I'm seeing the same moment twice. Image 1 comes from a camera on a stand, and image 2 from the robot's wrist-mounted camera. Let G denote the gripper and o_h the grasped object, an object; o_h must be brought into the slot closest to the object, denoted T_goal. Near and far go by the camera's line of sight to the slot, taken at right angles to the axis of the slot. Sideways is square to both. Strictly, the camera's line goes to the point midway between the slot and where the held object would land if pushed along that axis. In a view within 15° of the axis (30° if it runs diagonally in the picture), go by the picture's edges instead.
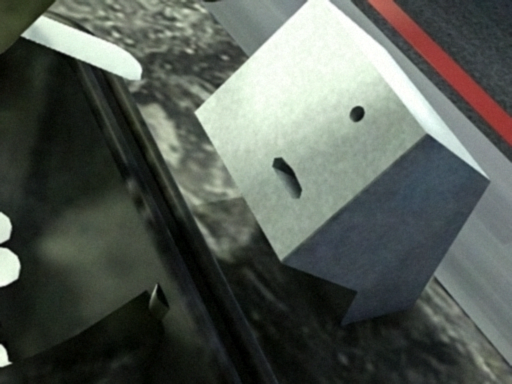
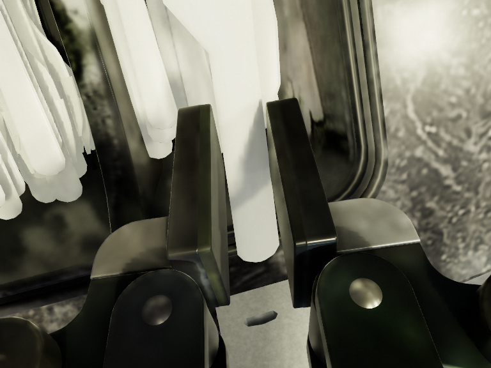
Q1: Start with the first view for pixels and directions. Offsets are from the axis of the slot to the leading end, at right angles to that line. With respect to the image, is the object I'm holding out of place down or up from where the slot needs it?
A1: up
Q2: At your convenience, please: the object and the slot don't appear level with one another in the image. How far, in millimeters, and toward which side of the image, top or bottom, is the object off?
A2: Toward the top, 6.6 mm
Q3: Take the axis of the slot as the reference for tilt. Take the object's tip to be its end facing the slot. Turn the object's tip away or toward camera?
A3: away
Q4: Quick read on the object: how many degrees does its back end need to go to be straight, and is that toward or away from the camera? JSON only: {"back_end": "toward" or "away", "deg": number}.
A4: {"back_end": "toward", "deg": 4}
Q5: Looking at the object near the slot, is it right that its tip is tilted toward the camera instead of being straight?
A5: Yes
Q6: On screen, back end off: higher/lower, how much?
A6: Lower, 7°
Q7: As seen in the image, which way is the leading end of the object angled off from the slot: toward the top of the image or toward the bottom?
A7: top
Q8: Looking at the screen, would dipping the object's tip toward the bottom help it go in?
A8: Yes
